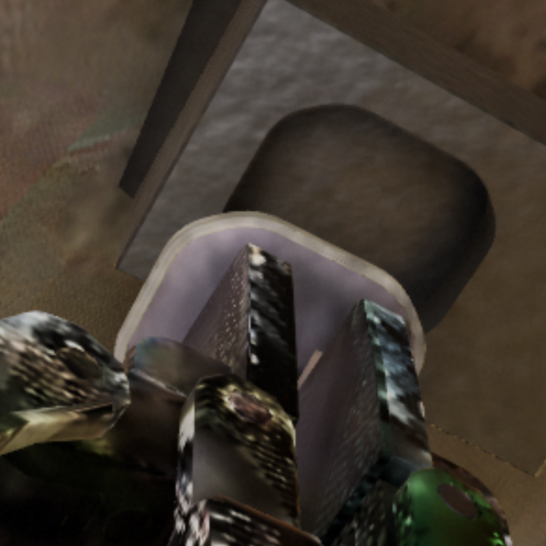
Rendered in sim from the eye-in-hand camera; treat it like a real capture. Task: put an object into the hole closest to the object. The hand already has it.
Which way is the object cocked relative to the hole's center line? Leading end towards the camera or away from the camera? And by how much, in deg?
away, 5 degrees
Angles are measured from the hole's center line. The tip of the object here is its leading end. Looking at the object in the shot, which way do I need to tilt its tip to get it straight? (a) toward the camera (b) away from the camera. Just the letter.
a
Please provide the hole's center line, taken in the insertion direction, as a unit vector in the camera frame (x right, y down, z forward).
[0.00, -0.43, 0.90]
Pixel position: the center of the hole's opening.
[357, 229]
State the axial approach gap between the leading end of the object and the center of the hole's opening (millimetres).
38.4 mm
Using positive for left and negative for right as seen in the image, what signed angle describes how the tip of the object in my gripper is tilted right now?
6°
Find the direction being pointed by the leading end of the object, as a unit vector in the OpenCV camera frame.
[-0.11, -0.33, 0.94]
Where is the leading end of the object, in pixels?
[269, 348]
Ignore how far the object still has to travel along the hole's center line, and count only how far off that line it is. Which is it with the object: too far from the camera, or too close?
Too far from the camera, 1.5 mm.
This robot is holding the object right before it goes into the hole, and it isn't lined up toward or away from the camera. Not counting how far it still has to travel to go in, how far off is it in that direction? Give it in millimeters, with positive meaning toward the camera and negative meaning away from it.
-1.5 mm
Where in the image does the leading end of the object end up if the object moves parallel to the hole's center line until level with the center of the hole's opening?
[272, 240]
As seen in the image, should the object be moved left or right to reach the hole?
Right
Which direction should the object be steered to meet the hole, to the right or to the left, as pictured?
It should be steered to the right.
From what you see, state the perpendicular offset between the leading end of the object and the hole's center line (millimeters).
14.2 mm
